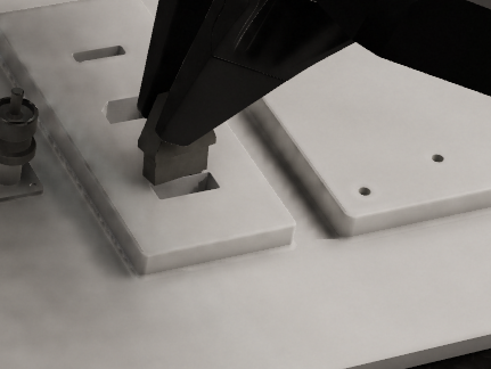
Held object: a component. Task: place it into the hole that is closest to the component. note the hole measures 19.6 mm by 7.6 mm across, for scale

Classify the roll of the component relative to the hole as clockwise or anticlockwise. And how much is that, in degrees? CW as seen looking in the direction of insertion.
Anticlockwise, 8°

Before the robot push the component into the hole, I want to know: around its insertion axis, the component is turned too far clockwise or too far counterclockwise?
Too far counterclockwise

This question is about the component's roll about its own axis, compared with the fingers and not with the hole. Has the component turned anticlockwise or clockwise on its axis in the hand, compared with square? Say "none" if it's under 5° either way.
Anticlockwise

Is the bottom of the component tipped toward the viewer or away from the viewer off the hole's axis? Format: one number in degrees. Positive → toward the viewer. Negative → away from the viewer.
+5

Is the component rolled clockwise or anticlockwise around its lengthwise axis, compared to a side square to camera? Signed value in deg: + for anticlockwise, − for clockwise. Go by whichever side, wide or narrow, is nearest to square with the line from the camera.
+36

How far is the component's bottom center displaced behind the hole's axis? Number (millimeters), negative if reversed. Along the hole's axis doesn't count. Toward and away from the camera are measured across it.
+3.9

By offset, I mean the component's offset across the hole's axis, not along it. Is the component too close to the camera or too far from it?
Too far

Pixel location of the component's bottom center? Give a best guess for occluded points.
[174, 172]

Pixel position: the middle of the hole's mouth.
[184, 185]

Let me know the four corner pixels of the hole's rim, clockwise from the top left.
[149, 183], [209, 171], [220, 187], [159, 199]

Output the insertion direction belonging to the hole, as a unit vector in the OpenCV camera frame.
[-0.16, 0.75, 0.64]

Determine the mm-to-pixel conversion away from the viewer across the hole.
2.2

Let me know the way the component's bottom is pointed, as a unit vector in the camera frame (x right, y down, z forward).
[-0.09, 0.82, 0.57]

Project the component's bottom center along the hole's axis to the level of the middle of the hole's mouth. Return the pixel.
[174, 174]
